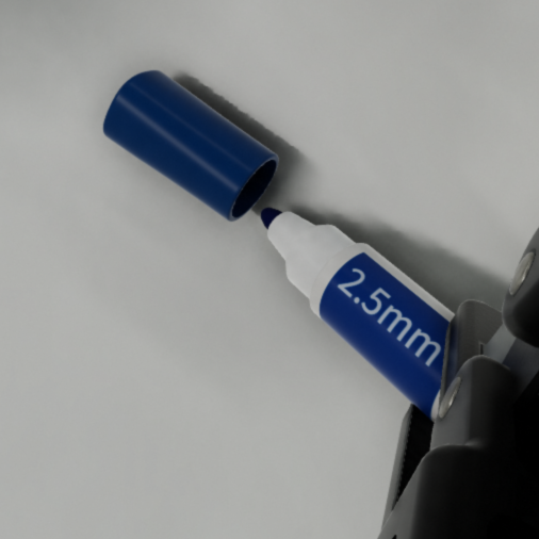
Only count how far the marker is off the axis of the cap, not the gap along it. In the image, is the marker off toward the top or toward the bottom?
Bottom
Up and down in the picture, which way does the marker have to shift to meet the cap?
Up
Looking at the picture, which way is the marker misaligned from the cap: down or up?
Down
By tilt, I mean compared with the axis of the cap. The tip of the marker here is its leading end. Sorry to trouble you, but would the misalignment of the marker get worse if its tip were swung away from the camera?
Yes
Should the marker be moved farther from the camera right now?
No
